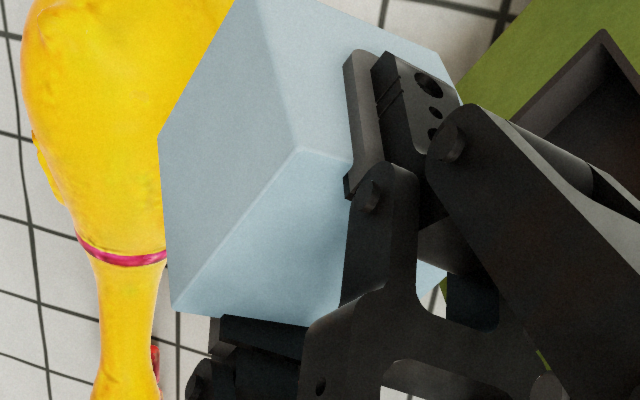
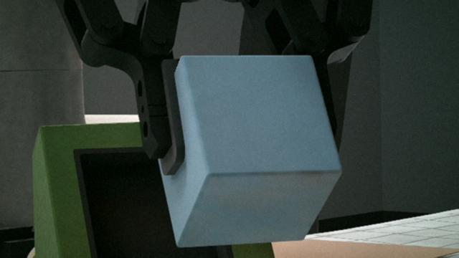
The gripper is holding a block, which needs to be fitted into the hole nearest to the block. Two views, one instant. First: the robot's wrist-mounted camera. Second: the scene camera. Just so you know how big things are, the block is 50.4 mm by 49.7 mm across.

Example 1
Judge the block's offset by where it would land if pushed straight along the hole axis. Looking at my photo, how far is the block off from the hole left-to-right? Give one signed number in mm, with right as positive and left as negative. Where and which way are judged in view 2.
+22.3 mm

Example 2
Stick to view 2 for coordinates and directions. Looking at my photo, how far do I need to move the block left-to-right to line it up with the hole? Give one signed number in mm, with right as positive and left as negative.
-22.3 mm

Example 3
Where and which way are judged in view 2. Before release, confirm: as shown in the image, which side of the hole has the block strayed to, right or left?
Right
